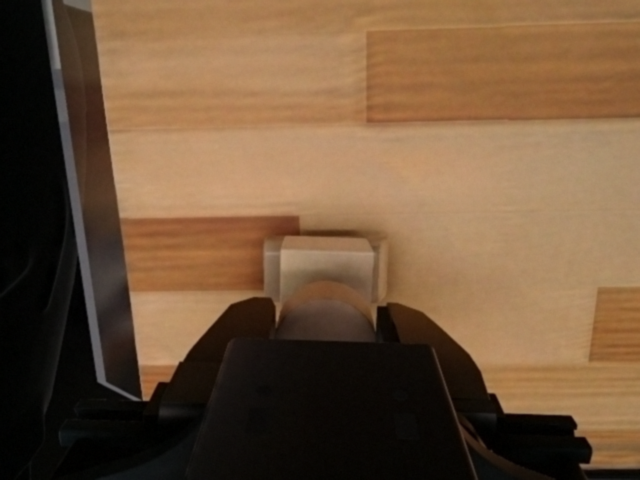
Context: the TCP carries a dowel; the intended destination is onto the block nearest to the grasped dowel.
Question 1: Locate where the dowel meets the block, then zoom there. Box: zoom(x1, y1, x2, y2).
zoom(240, 240, 450, 450)
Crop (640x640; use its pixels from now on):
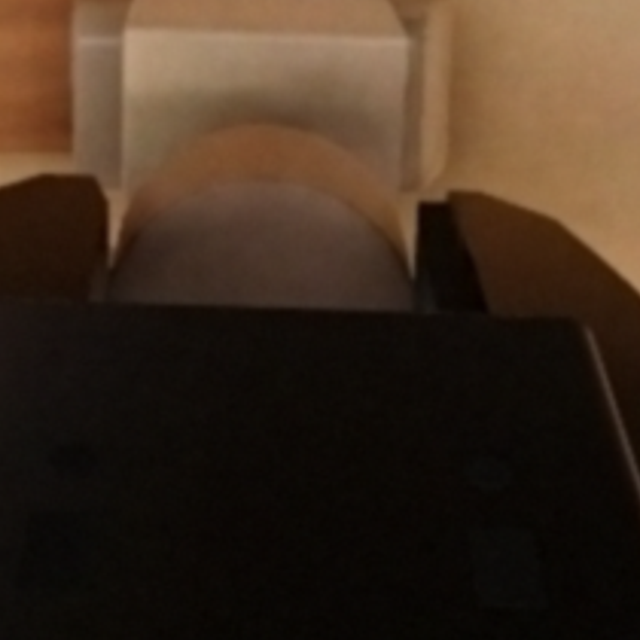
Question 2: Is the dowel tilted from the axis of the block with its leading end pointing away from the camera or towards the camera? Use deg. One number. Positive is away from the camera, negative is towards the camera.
+2
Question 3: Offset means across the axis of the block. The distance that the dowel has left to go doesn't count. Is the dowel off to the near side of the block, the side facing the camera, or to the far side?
far
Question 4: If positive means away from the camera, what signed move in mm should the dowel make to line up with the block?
-2.2 mm
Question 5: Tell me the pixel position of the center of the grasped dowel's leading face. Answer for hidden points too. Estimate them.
(260, 259)
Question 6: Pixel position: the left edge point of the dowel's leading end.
(117, 252)
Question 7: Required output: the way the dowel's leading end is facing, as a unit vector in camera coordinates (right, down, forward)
[0.01, -0.24, 0.97]
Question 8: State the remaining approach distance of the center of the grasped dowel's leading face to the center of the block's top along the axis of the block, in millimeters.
17.5 mm
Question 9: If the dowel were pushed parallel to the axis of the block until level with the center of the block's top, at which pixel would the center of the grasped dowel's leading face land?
(264, 187)
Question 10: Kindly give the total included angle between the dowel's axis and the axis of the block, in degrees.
2 deg
